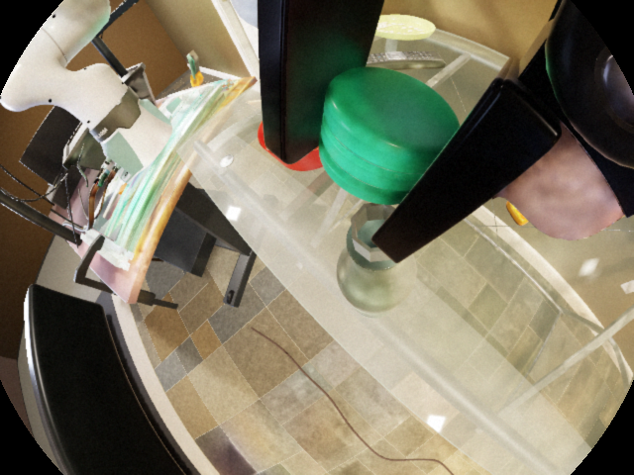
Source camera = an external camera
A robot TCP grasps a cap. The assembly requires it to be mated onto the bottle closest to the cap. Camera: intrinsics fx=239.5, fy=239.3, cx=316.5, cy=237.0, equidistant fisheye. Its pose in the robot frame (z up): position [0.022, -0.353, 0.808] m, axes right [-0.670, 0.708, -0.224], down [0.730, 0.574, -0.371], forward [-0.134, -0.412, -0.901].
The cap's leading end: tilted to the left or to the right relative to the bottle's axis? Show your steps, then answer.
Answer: Leading end at [376, 155]
10 mm back along its center line: [390, 122]
If it were straight, that would be at [374, 120]
The difference has a component of 16.0 px to the right
At about 5.33 px/mm, that's 16.0 / 5.33 = 3.0 mm
Its top leans asin(3.0 / 10) = 17° that way, so its leading end points to the left
Answer: left
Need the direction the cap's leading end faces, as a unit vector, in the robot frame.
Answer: [0.19, -0.23, -0.95]
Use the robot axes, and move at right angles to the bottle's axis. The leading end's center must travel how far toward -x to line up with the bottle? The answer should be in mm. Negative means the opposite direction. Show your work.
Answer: Move to the right ≈ 0.3 mm, along [-0.60, 0.80, 0.00]
Move away from the viewer ≈ -0.1 mm, along [-0.80, -0.60, 0.00]
x: 0.3 × -0.6 + -0.1 × -0.8 = -0.1 mm
Answer: +0.1
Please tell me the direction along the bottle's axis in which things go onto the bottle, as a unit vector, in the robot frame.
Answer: [0.00, 0.00, -1.00]
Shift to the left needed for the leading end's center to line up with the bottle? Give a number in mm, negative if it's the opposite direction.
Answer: -0.3
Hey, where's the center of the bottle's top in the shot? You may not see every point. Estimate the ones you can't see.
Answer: [378, 225]
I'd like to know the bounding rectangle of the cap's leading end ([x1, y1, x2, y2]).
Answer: [318, 116, 428, 205]
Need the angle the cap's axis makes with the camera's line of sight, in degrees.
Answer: 45
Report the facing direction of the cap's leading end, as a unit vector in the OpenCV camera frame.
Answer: [-0.08, 0.36, 0.93]
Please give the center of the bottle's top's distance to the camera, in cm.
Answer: 8.5 cm
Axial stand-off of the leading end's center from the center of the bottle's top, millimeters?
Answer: 36.6 mm
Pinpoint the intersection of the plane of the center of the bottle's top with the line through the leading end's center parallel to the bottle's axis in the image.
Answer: [377, 225]
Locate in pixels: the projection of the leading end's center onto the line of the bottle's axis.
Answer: [377, 155]
